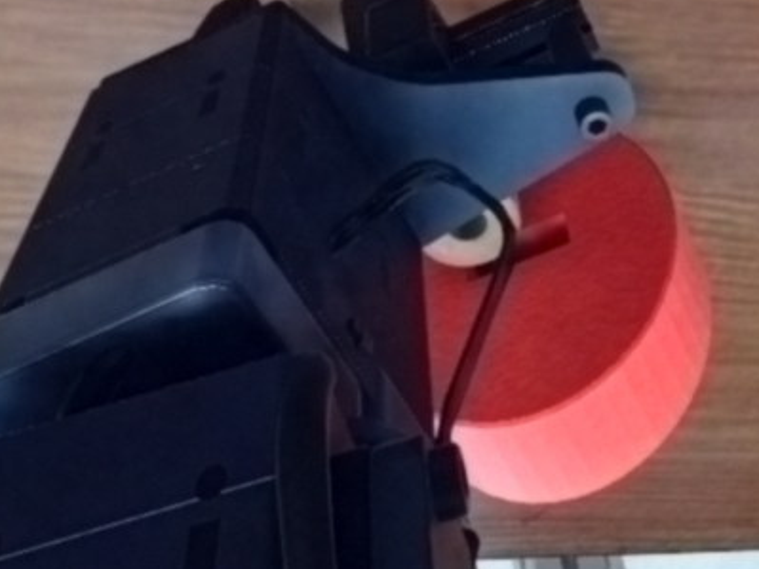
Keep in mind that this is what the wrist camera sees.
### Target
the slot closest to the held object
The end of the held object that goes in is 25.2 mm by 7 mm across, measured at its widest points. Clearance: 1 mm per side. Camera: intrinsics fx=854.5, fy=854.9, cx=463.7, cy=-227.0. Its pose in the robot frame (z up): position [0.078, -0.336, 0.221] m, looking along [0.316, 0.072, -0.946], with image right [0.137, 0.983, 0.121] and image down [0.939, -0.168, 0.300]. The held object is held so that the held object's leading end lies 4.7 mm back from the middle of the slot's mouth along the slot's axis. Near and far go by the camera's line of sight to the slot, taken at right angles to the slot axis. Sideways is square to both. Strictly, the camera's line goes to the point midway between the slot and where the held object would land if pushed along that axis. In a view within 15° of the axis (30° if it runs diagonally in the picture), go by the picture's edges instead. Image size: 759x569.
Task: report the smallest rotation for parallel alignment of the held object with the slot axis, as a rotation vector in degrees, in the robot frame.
[0, 0, -1]
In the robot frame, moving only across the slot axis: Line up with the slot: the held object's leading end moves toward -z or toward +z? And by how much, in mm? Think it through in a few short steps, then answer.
Move to the right ≈ 6.2 mm, along [-0.26, 0.93, -0.25]
Move away from the viewer ≈ 0.2 mm, along [0.07, -0.24, -0.97]
z: 6.2 × -0.25 + 0.2 × -0.97 = -1.7 mm
=> -z, 1.7 mm
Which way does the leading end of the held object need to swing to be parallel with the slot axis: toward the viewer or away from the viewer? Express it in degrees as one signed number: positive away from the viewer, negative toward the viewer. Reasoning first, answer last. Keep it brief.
If it were straight, the held object would be seen about 45° from end-on
It's seen about 45° from end-on
Its back end leans 45 - 45 = 0°
=> 0
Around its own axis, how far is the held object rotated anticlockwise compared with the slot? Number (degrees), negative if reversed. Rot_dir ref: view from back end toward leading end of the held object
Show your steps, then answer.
Across its leading end, its midline runs from (465, 259) to (510, 240)
Matched to the slot, that would run from (465, 259) to (510, 240)
So it's rolled about 0°
=> 0
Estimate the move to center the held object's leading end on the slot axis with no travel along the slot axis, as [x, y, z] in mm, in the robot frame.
[-1.6, 5.7, -1.8]
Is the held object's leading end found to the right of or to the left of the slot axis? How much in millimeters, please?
left, 6.2 mm
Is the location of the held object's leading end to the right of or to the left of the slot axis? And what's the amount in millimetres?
left, 6.2 mm
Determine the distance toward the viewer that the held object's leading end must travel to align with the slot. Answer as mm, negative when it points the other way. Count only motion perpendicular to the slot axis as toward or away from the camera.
-0.2
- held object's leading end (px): (488, 250)
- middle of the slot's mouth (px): (516, 247)
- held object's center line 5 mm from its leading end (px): (479, 236)
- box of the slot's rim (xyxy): [464, 212, 570, 283]
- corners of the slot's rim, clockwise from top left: (464, 251), (563, 212), (570, 242), (467, 283)
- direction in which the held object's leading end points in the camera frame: [0.41, 0.85, 0.32]
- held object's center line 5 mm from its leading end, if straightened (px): (480, 236)
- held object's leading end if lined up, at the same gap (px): (509, 234)
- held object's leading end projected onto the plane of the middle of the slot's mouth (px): (495, 263)
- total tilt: 1°
